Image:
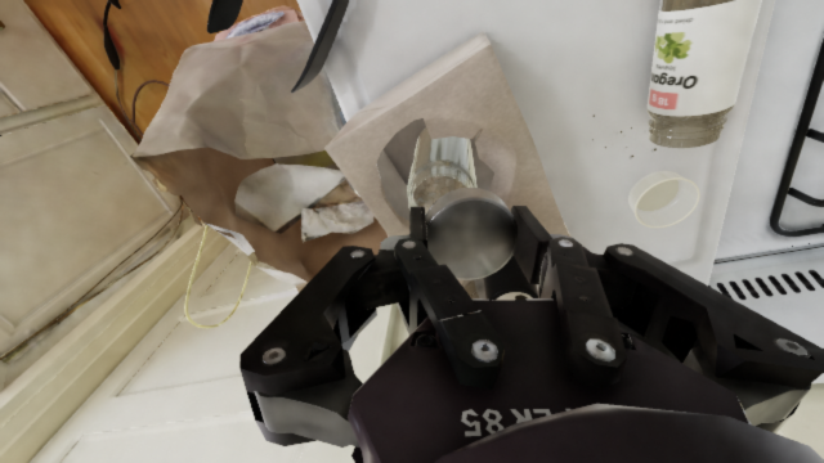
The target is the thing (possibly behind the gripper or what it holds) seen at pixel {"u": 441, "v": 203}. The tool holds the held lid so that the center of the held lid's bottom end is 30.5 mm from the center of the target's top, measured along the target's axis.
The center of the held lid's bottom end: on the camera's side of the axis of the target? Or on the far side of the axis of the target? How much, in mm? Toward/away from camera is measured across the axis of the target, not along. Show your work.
Leading end at (466, 229), target at (441, 203)
Gap along the axis ≈ 30.5 mm
Pushed straight on, it lands at (464, 199)
Its miss has a component of 3.4 px towards the camera
Scale that way ≈ 1.5 px/mm
Offset = 3.4 / 1.5 = 2.3 mm
So: Camera's side, 2.3 mm
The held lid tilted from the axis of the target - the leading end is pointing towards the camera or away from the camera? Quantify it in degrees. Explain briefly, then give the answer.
Leading end at (466, 229)
10 mm back along its center line: (470, 238)
If it were straight, that would be at (467, 241)
The difference has a component of 2.4 px towards the camera
At about 1.7 px/mm, that's 2.4 / 1.7 = 1.4 mm
Its tail end leans asin(1.4 / 10) = 8° that way, so its leading end points away from the camera
So: Away, 8 deg
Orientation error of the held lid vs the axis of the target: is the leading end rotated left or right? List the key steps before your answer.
Leading end at (466, 229)
10 mm back along its center line: (470, 238)
If it were straight, that would be at (467, 241)
The difference has a component of 2.5 px right
At about 2.13 px/mm, that's 2.5 / 2.13 = 1.2 mm
Its tail end leans asin(1.2 / 10) = 7° that way, so its leading end points left
So: Left
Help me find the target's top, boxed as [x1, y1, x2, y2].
[408, 173, 475, 230]
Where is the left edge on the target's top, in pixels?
(408, 204)
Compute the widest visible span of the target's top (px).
67 px
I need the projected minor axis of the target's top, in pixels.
58 px
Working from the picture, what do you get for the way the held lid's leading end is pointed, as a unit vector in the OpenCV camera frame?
[-0.02, -0.44, 0.90]
